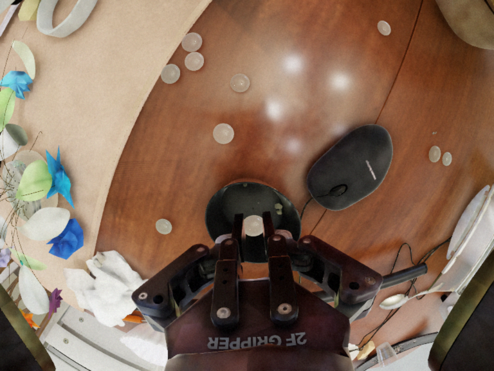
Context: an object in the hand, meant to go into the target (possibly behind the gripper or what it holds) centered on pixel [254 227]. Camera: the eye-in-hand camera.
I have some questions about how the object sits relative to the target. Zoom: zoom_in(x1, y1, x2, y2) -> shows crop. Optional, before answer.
zoom_in(150, 120, 330, 300)
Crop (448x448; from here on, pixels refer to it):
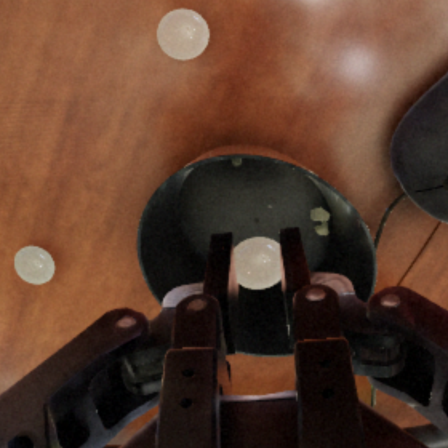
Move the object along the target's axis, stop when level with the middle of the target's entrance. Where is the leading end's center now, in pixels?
(257, 244)
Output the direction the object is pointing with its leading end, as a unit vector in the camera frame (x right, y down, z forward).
[-0.01, -0.45, 0.89]
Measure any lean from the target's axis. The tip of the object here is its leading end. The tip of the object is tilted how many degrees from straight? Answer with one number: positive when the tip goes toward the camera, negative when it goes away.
+6°
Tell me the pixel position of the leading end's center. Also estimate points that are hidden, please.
(257, 256)
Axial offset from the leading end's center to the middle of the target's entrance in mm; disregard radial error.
8.2 mm
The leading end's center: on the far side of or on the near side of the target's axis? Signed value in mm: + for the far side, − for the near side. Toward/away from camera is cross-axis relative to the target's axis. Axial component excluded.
-10.0
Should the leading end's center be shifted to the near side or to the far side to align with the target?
far side
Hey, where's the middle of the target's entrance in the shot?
(259, 268)
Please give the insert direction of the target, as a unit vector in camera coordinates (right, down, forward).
[0.00, -0.36, 0.93]
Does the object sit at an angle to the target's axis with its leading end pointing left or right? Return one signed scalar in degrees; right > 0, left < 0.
0
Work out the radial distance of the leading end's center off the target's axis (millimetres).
10.0 mm
